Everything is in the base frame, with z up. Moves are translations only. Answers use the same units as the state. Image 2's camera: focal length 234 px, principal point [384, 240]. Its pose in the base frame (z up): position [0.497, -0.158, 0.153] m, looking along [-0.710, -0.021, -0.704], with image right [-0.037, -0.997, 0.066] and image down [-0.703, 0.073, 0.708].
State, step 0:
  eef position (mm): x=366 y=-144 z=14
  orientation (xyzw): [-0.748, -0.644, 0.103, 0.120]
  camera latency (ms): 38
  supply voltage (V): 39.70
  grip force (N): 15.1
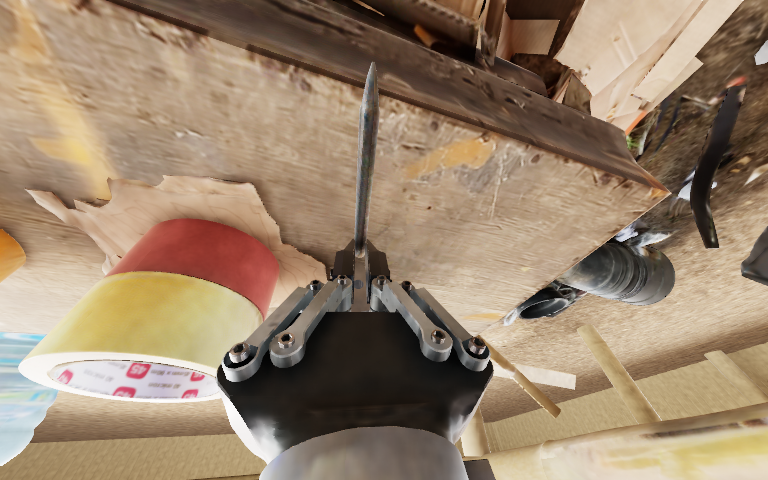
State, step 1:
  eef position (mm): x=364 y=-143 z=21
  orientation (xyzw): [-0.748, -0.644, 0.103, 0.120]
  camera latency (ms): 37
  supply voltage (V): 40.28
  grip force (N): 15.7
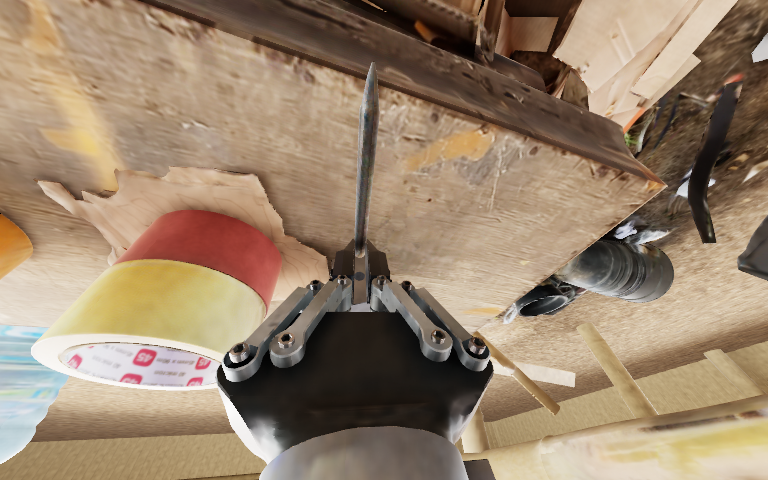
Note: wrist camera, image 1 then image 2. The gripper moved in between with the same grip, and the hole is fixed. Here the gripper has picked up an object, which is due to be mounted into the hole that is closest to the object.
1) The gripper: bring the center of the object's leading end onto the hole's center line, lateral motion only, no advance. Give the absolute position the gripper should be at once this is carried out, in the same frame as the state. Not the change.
x=364 y=-145 z=23
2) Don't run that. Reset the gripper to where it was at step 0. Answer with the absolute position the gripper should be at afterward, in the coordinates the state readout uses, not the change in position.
x=366 y=-144 z=14
